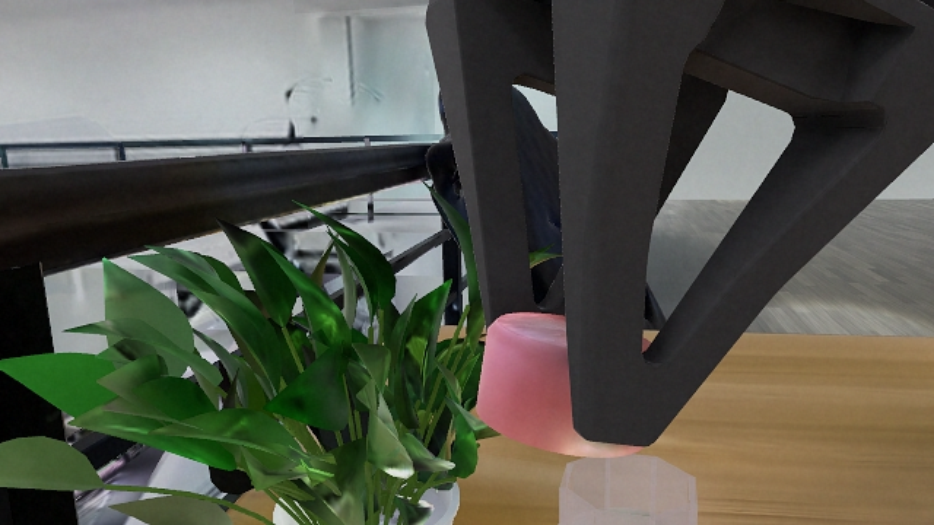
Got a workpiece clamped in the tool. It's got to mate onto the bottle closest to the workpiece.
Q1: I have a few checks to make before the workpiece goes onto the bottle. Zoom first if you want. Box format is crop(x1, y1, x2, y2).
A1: crop(330, 65, 790, 525)
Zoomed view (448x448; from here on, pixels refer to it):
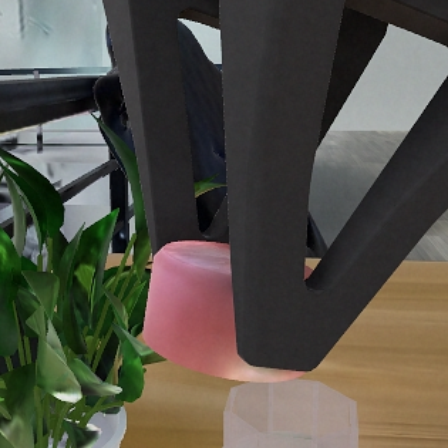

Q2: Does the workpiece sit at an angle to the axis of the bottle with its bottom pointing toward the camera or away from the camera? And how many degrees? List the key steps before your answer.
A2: If it were straight, the workpiece would be seen about 66° from end-on
It's seen about 71° from end-on
Its rear end leans 71 - 66 = 5° away from the camera, so its bottom points toward the camera
So: Toward, 5°

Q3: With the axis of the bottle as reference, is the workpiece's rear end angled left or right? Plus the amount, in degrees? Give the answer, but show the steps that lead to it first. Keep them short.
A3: Bottom at x=224, y=345
10 mm back along its center line: x=233, y=296
If it were straight, that would be at x=225, y=296
The difference has a component of 8.3 px right
At about 5.31 px/mm, that's 8.3 / 5.31 = 1.6 mm
Its rear end leans asin(1.6 / 10) = 9° that way, so its bottom points left
So: Right, 9°

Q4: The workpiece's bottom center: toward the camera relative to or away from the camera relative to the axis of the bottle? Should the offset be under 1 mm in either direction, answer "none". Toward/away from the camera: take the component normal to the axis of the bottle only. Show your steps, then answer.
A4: Bottom at x=224, y=345, bottle at x=290, y=406
Gap along the axis ≈ 14.2 mm
Pushed straight on, it lands at x=224, y=413
Its miss has a component of 12.3 px toward the camera
Scale that way ≈ 2.53 px/mm
Offset = 12.3 / 2.53 = 4.9 mm
So: Toward

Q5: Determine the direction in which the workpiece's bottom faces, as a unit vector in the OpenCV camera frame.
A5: [-0.15, 0.98, 0.13]

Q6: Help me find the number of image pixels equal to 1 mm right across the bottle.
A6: 5.1

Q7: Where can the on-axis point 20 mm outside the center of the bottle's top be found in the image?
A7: x=292, y=311
